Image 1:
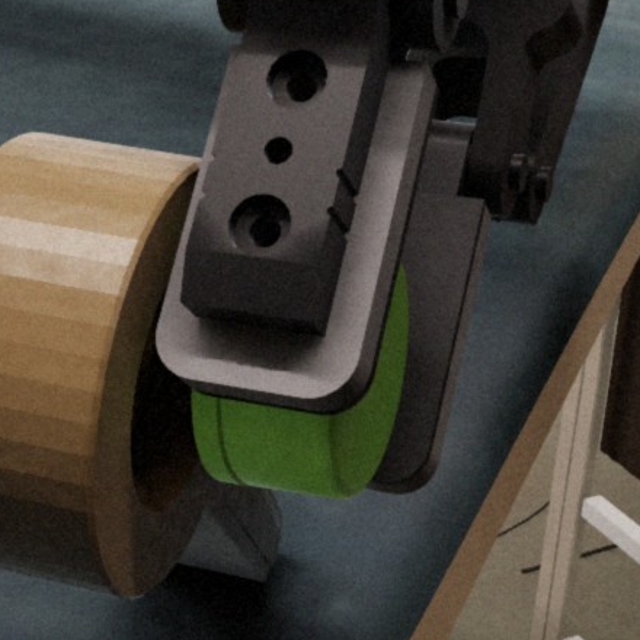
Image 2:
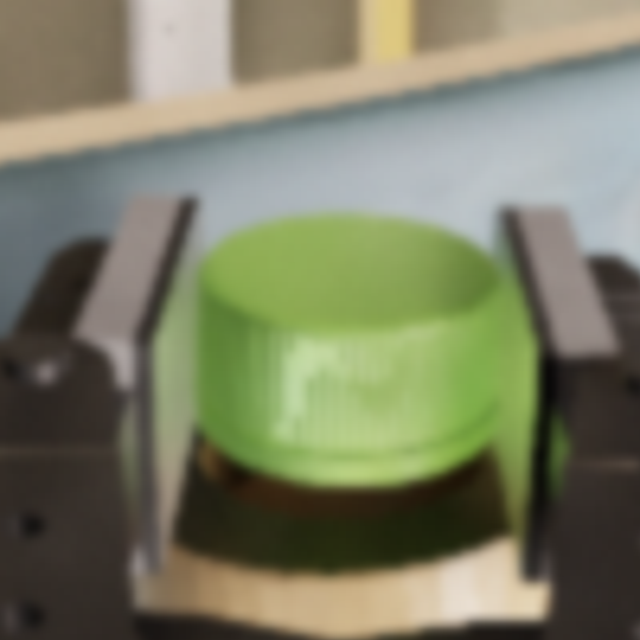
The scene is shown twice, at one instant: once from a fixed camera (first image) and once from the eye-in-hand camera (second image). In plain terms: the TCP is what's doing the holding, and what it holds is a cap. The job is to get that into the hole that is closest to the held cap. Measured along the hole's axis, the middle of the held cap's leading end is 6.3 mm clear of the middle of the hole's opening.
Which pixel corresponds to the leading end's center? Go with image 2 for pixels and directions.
(347, 409)

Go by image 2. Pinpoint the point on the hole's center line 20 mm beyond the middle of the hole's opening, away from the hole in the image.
(336, 265)

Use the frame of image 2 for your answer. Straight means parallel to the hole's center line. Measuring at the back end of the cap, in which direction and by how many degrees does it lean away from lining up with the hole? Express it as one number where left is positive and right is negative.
-5°

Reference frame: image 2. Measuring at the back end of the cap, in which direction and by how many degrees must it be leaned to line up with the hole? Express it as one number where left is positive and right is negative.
+5°

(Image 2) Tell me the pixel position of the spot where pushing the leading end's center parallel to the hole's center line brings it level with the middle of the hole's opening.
(352, 463)

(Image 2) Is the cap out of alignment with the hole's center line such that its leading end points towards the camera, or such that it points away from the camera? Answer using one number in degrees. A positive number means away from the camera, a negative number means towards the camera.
+1

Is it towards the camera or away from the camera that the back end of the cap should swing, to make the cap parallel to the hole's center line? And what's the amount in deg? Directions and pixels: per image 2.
away, 1°

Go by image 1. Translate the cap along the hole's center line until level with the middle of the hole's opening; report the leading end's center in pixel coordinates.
(192, 341)

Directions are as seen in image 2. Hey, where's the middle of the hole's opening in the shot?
(350, 441)

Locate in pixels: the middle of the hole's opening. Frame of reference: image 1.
(182, 380)

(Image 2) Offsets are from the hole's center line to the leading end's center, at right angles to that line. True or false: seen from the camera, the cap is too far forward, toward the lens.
True

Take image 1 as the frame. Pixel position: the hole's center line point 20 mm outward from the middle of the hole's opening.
(348, 412)

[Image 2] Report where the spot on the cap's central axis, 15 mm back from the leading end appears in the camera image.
(350, 272)

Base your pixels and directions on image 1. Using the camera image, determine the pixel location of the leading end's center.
(243, 351)
